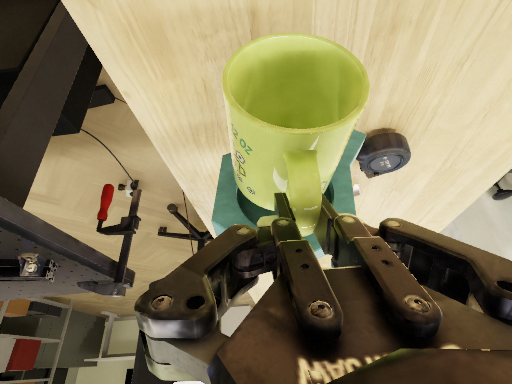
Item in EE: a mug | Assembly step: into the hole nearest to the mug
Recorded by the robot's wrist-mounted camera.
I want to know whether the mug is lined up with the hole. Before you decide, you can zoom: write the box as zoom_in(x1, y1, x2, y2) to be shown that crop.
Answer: zoom_in(120, 20, 430, 330)
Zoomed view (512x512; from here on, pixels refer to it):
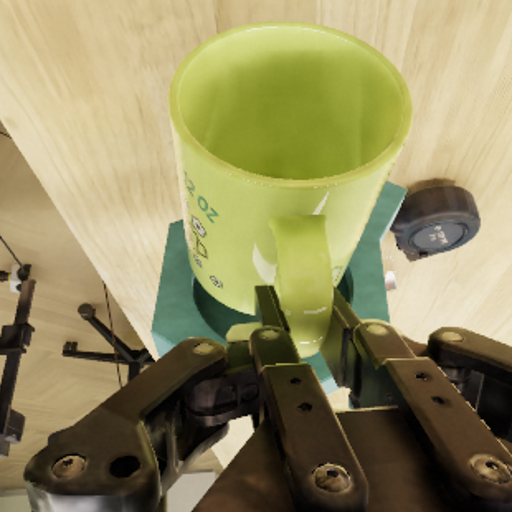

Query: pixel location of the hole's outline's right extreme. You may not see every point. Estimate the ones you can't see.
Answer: [354, 290]

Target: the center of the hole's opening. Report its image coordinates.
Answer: [272, 279]

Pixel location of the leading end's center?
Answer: [267, 245]

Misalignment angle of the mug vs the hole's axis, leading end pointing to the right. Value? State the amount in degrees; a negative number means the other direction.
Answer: -1.0

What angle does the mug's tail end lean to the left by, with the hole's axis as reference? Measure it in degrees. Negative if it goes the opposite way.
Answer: -1.0

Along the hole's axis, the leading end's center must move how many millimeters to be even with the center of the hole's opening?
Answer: 17.8 mm

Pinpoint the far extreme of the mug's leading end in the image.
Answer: [275, 185]

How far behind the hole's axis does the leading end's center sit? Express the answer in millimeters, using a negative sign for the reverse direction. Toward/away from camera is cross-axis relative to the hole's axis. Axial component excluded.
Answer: 9.5

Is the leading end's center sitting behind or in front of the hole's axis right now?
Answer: Behind

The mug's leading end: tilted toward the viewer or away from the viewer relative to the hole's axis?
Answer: Away

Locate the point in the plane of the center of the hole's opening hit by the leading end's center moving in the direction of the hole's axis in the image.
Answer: [264, 264]
